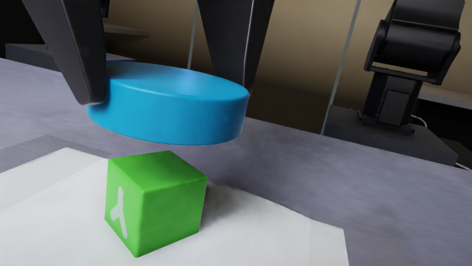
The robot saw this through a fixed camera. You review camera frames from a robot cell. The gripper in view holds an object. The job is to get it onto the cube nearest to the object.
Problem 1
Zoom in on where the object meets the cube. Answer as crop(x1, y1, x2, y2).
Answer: crop(20, 16, 270, 266)
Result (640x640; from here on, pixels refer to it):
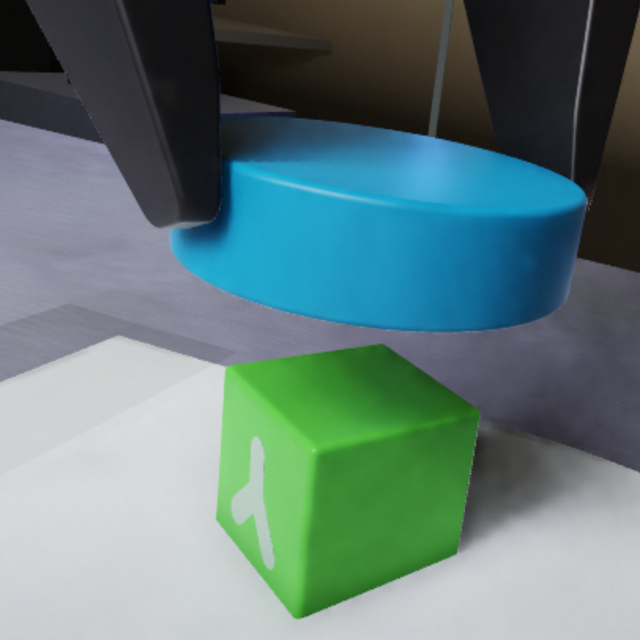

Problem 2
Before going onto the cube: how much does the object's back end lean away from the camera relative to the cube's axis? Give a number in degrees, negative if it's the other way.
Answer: 0

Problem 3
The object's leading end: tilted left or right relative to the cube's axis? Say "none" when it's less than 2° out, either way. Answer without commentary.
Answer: none

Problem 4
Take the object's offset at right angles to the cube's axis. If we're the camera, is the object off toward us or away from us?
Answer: toward us

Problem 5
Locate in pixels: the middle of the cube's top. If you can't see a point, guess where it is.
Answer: [354, 387]

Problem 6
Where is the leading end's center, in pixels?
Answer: [380, 261]

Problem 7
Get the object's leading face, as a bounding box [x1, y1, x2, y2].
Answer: [169, 210, 566, 335]

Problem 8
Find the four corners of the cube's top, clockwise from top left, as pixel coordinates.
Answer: [221, 363], [384, 340], [486, 410], [312, 451]

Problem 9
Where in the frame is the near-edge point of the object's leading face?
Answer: [373, 331]

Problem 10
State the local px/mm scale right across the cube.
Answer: 7.1

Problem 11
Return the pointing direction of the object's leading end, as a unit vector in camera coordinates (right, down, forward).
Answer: [-0.19, 0.94, 0.30]

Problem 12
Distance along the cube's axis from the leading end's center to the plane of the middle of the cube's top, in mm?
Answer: 19.7 mm

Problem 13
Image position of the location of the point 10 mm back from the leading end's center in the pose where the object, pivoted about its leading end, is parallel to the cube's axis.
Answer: [388, 189]
